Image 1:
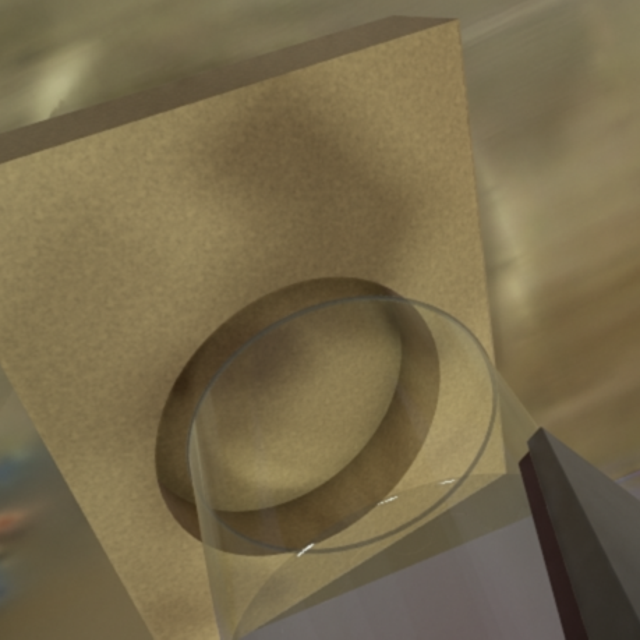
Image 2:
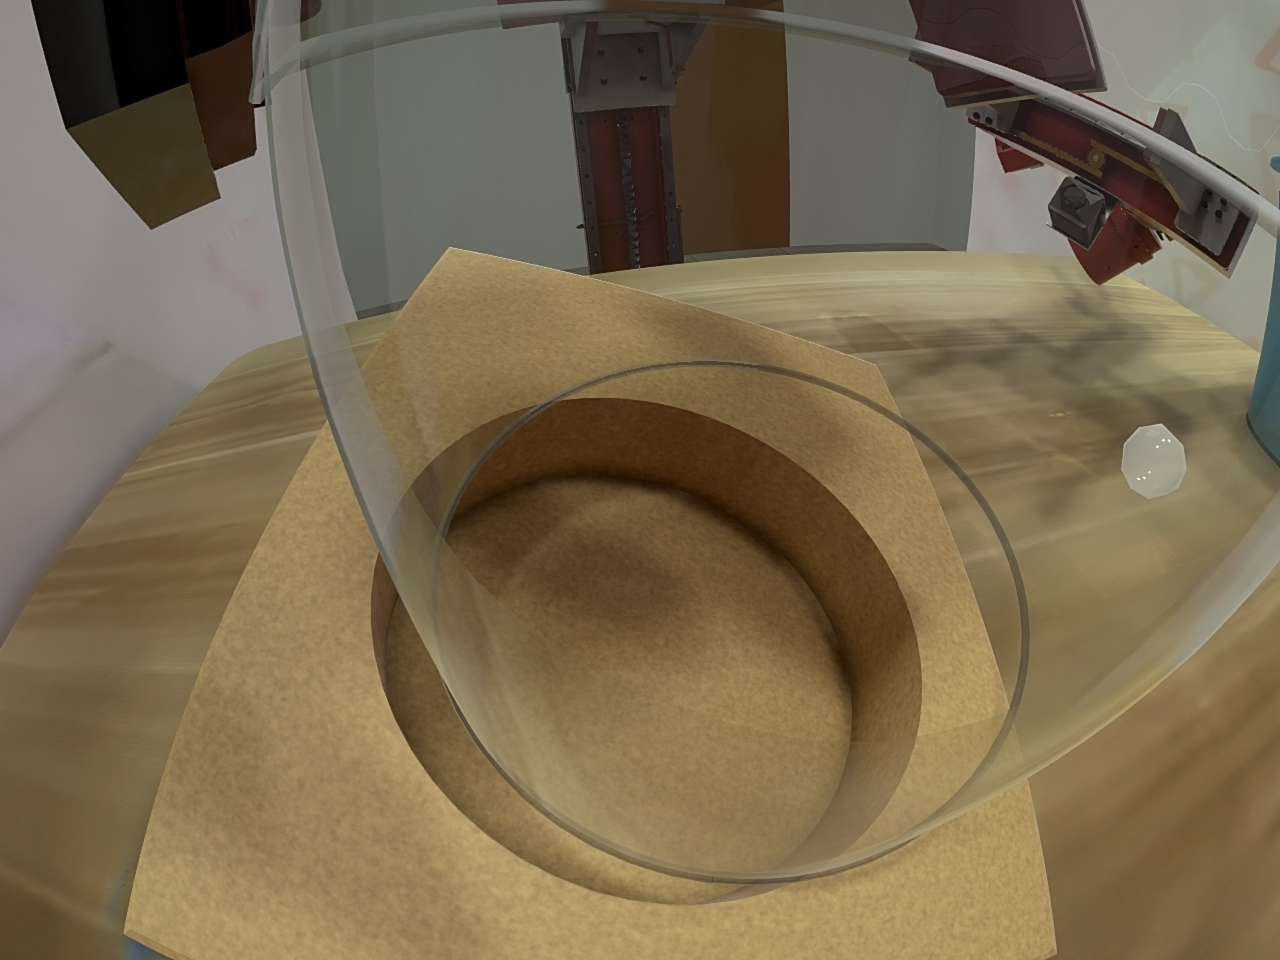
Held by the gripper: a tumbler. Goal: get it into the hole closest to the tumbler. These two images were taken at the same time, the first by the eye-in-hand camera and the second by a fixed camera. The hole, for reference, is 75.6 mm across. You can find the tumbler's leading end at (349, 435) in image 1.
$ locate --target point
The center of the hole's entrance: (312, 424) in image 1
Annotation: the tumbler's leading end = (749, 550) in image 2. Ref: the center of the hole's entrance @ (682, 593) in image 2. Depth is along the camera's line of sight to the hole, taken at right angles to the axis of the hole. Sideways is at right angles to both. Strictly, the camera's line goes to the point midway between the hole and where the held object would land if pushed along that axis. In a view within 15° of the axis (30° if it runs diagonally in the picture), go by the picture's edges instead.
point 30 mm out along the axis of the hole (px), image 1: (376, 497)
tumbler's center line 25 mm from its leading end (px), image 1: (382, 514)
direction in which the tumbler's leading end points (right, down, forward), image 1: [-0.27, -0.47, 0.84]
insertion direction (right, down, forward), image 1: [-0.49, -0.36, 0.79]
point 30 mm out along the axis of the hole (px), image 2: (789, 417)
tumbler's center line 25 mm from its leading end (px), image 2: (797, 376)
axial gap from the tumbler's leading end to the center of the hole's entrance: 10.2 mm
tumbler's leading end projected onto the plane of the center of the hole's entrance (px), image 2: (716, 596)
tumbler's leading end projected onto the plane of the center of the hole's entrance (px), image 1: (329, 414)

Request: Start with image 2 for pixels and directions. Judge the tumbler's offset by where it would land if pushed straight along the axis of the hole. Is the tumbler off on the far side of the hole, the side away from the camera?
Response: Yes

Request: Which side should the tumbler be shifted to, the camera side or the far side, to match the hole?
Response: The camera side, 2.8 mm.

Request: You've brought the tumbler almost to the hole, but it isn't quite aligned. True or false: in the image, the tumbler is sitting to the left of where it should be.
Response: False

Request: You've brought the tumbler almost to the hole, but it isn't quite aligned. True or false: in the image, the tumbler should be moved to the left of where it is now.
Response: True

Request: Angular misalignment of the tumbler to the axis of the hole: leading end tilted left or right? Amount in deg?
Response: 12° right

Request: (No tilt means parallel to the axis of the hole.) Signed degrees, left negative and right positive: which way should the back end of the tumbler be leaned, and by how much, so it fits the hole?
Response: +12°

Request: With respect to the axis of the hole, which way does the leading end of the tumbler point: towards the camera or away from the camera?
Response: away

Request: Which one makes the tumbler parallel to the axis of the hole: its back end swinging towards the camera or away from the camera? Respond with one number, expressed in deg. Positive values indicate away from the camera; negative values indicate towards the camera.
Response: +9

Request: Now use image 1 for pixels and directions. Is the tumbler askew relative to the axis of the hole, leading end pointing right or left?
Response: right
